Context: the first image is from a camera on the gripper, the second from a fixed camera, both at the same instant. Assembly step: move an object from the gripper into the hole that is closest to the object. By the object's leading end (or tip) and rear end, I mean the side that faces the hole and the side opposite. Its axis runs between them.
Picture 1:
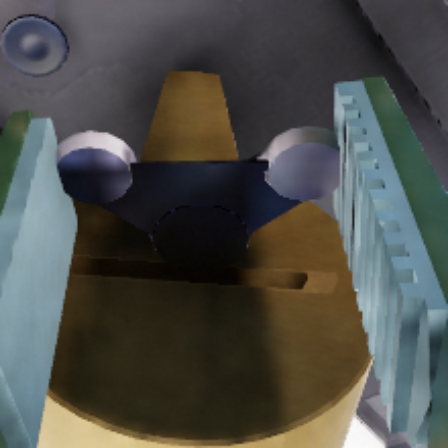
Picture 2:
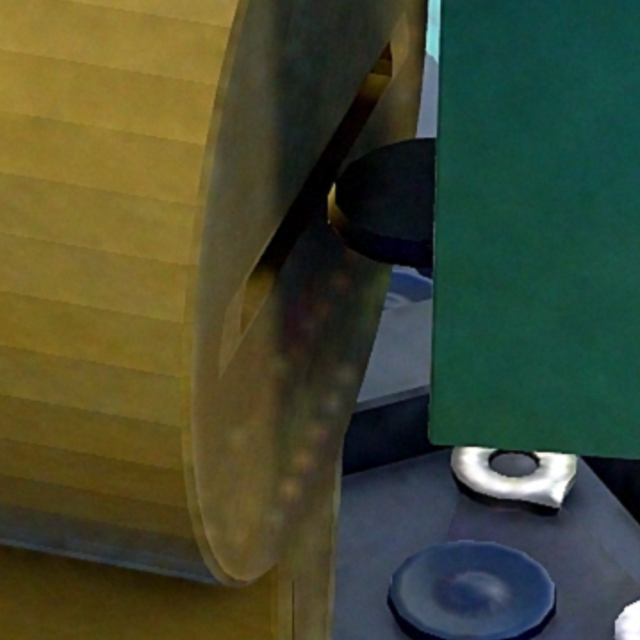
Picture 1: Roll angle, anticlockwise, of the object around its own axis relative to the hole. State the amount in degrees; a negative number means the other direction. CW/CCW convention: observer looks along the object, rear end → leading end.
+1
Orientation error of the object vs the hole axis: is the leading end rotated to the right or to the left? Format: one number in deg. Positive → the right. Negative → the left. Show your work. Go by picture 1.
Leading end at [200, 268]
30 mm back along its center line: [199, 138]
If it were straight, that would be at [215, 131]
The difference has a component of 15.4 px to the left
At about 6.4 px/mm, that's 15.4 / 6.4 = 2.4 mm
Its rear end leans asin(2.4 / 30) = 5° that way, so its leading end points to the right
Final answer: +5
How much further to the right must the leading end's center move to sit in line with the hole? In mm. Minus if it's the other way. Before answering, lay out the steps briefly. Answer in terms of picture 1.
Leading end at [200, 268], hole at [187, 272]
Gap along the axis ≈ 1.3 mm
Pushed straight in, it lands at [200, 273]
Its miss has a component of 13.3 px to the right
Scale that way ≈ 5.47 px/mm
Offset = 13.3 / 5.47 = 2.4 mm
Final answer: -2.4
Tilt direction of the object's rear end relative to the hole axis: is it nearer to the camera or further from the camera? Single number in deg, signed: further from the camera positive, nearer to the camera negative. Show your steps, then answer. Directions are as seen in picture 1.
Leading end at [200, 268]
30 mm back along its center line: [199, 138]
If it were straight, that would be at [215, 131]
The difference has a component of 8.1 px nearer to the camera
At about 3.55 px/mm, that's 8.1 / 3.55 = 2.3 mm
Its rear end leans asin(2.3 / 30) = 4° that way, so its leading end points further from the camera
Final answer: -4
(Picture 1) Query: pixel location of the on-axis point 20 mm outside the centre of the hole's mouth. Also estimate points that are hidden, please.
[194, 187]
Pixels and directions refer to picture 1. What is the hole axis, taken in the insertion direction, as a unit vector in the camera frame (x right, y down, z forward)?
[-0.04, 0.80, 0.60]
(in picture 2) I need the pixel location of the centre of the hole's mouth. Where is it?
[321, 176]
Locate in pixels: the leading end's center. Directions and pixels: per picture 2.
[327, 194]
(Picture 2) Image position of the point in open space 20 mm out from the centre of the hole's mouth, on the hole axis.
[550, 216]
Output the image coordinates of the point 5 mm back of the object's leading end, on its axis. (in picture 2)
[386, 198]
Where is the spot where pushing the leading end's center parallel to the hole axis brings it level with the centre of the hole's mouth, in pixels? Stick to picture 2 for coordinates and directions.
[313, 192]
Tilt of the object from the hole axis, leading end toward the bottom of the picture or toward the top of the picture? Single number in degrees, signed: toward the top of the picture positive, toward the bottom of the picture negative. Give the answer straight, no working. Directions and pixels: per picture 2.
-6
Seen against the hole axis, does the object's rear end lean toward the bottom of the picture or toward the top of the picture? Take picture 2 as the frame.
Up
